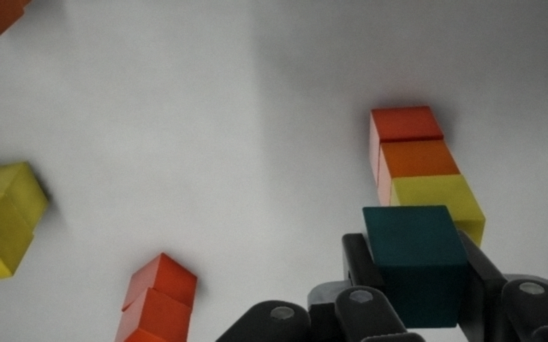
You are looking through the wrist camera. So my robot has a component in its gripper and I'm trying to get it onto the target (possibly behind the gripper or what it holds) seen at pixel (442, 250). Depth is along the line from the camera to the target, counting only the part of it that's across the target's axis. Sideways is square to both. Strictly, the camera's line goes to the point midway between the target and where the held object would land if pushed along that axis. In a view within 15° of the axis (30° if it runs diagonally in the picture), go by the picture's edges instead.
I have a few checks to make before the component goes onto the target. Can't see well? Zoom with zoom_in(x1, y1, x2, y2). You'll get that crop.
zoom_in(268, 40, 548, 320)
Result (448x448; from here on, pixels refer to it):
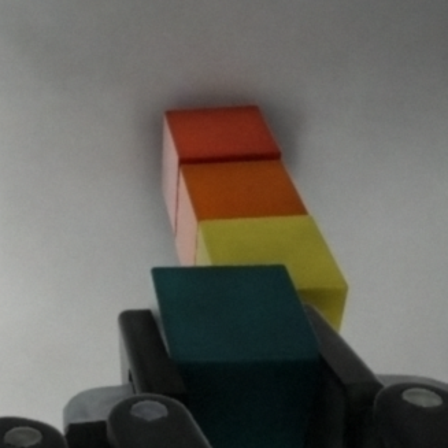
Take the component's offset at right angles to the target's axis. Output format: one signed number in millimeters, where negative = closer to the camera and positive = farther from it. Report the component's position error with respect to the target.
-17
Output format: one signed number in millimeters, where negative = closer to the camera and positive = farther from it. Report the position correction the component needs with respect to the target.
17
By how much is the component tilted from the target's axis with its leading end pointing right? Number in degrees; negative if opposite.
0
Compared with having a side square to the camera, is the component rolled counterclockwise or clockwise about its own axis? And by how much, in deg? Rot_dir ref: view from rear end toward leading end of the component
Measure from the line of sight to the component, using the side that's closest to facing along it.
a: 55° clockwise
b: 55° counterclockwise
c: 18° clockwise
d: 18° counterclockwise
c
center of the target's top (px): x=278, y=336
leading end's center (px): x=210, y=315
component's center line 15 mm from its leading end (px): x=227, y=370
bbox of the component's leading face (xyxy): [141, 262, 286, 365]
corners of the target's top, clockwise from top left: x=220, y=291, x=351, y=285, x=331, y=378, x=211, y=383
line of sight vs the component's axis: 43°
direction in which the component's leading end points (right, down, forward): [-0.01, -0.56, 0.83]
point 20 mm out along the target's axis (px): x=305, y=409
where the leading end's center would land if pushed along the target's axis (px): x=204, y=294
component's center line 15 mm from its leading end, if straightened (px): x=226, y=371
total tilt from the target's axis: 1°
